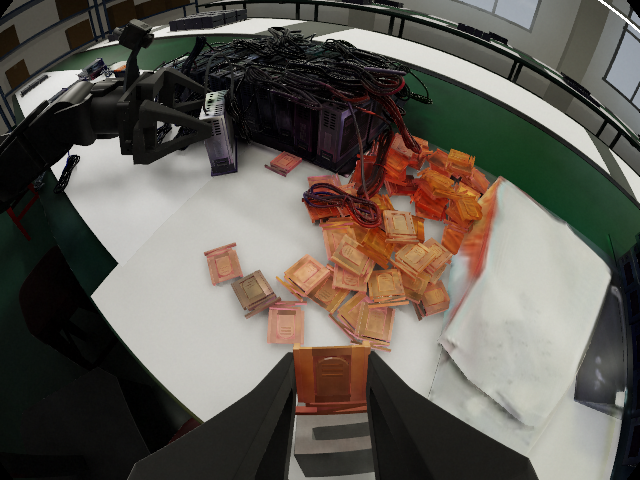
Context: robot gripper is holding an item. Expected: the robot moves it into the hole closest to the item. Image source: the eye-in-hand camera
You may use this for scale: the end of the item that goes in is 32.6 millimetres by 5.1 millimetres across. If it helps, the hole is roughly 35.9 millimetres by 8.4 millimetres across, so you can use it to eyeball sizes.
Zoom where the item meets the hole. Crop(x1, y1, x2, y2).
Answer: crop(190, 280, 390, 480)
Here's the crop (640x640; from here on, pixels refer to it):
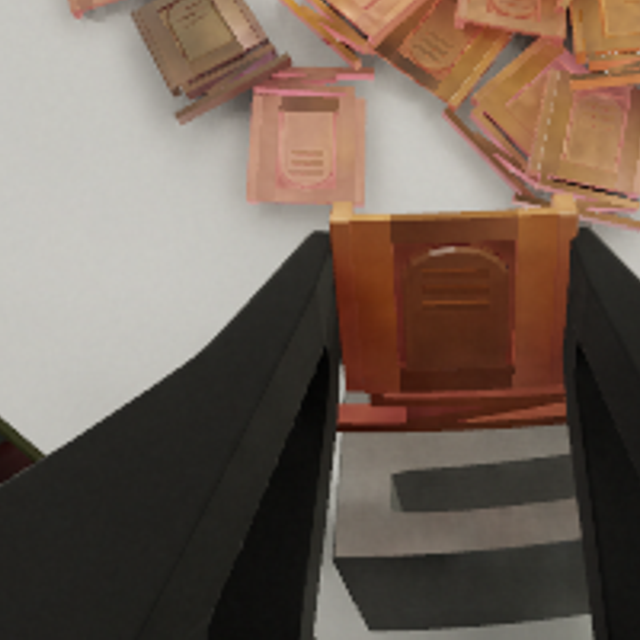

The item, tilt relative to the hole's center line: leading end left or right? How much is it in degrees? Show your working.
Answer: Leading end at (456, 421)
30 mm back along its center line: (454, 250)
If it were straight, that would be at (430, 278)
The difference has a component of 27.3 px right
At about 8.56 px/mm, that's 27.3 / 8.56 = 3.2 mm
Its rear end leans asin(3.2 / 30) = 6° that way, so its leading end points left
So: left, 6°

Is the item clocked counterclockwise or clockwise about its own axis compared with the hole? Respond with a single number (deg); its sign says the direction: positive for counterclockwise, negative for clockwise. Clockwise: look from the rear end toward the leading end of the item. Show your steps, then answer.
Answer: Across its leading end, its midline runs from (337, 422) to (575, 413)
Matched to the hole, that would run from (337, 421) to (575, 414)
So it's rolled about 1° counterclockwise
So: 1

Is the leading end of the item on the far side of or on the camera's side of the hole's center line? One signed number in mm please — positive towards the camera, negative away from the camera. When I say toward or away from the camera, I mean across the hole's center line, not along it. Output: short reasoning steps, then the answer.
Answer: Leading end at (456, 421), hole at (511, 483)
Gap along the axis ≈ 16.0 mm
Pushed straight in, it lands at (466, 476)
Its miss has a component of 12.9 px away from the camera
Scale that way ≈ 5.36 px/mm
Offset = 12.9 / 5.36 = 2.4 mm
So: -2.4

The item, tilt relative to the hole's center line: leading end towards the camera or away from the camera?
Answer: towards

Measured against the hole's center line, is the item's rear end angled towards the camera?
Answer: no

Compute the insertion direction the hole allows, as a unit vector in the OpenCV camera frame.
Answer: [0.13, 0.94, 0.32]

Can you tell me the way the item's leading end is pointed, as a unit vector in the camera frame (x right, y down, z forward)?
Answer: [0.03, 0.99, 0.16]

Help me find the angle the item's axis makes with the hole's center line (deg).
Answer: 11°
